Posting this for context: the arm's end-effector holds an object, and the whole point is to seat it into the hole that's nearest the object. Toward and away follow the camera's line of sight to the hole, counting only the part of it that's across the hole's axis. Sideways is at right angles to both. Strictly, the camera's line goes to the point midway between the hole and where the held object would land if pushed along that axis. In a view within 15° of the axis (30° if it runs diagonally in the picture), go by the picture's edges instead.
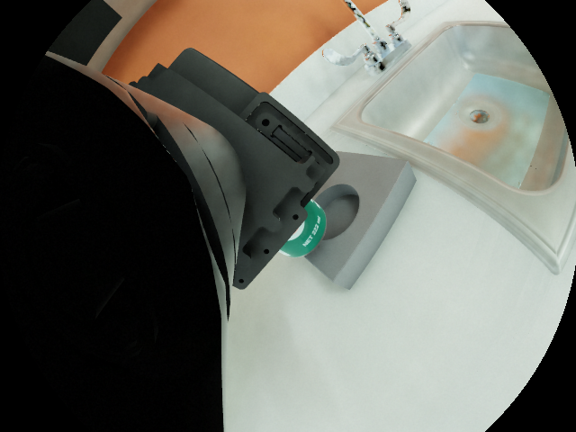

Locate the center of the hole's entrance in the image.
[330, 210]
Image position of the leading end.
[306, 232]
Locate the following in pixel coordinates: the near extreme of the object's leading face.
[319, 245]
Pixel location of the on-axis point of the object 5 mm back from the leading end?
[303, 230]
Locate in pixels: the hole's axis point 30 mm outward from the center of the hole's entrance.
[311, 193]
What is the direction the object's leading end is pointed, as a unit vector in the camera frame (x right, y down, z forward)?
[0.69, 0.47, 0.56]
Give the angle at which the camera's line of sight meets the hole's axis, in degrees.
48
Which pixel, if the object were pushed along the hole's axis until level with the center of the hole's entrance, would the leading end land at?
[307, 233]
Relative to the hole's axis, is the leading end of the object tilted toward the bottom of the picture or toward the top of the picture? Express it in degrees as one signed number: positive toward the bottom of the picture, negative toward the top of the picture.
0
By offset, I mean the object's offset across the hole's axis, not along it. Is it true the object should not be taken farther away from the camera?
Yes
